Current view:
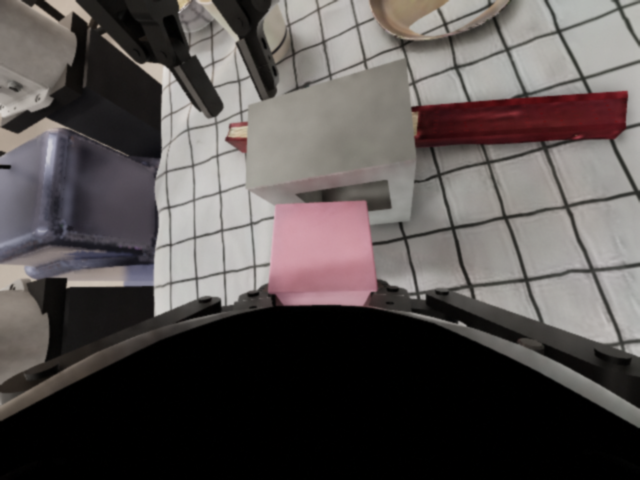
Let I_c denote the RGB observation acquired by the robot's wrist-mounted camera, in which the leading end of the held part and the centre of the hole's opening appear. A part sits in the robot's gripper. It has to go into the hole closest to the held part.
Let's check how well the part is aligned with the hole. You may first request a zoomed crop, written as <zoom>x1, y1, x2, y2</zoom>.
<zoom>180, 100, 440, 360</zoom>
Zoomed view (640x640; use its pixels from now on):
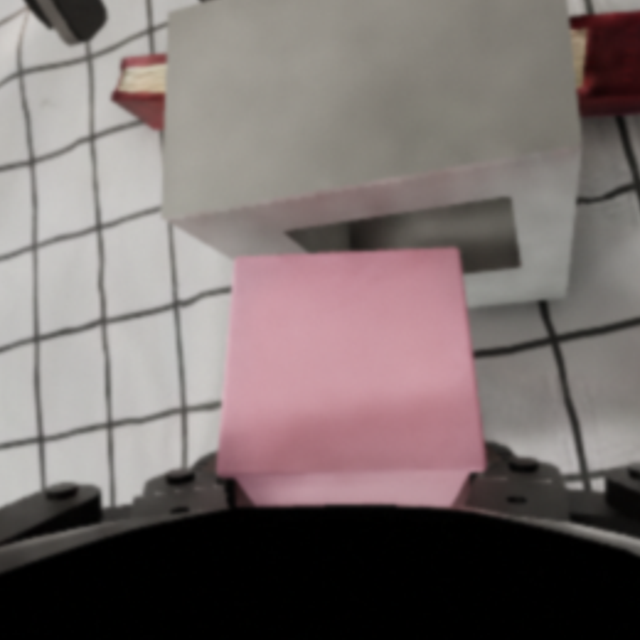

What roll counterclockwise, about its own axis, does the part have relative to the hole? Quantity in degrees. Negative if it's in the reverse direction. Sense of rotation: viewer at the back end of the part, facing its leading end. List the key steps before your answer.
Across its leading end, its midline runs from [252, 311] to [447, 304]
Matched to the hole, that would run from [261, 325] to [445, 288]
So it's rolled about 17° clockwise
Answer: -17

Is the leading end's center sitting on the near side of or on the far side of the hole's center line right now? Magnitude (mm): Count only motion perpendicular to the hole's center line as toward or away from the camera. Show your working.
Leading end at [349, 307], hole at [414, 251]
Gap along the axis ≈ 15.2 mm
Pushed straight in, it lands at [348, 251]
Its miss has a component of 2.2 px to the near side
Scale that way ≈ 1.26 px/mm
Offset = 2.2 / 1.26 = 1.7 mm
Answer: 1.7 mm to the near side

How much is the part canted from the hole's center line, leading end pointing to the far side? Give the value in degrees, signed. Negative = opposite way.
17
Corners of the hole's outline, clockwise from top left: [281, 230], [511, 195], [522, 267], [350, 287]
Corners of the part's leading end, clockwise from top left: [232, 252], [460, 244], [437, 349], [267, 354]
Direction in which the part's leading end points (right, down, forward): [-0.02, -0.88, 0.47]
